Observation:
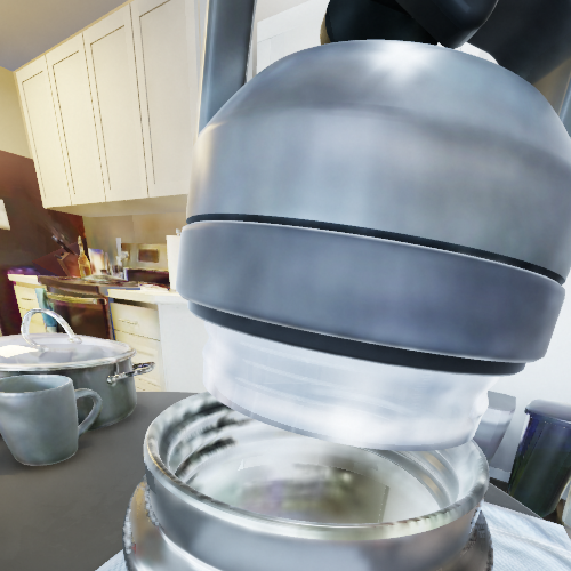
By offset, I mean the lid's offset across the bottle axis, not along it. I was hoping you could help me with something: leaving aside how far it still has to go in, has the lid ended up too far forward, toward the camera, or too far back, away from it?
back

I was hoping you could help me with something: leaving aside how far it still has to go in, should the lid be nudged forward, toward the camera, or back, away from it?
forward

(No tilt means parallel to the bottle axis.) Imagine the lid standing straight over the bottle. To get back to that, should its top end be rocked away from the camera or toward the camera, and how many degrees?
Toward the camera, 1.5 degrees.

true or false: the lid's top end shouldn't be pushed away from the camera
true

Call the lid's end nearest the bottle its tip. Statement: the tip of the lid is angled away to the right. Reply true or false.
false

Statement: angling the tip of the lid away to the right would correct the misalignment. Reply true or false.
true

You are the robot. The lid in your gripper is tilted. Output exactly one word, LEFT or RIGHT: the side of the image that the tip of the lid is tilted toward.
LEFT

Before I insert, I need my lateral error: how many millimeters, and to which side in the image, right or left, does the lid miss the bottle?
4.2 mm, right
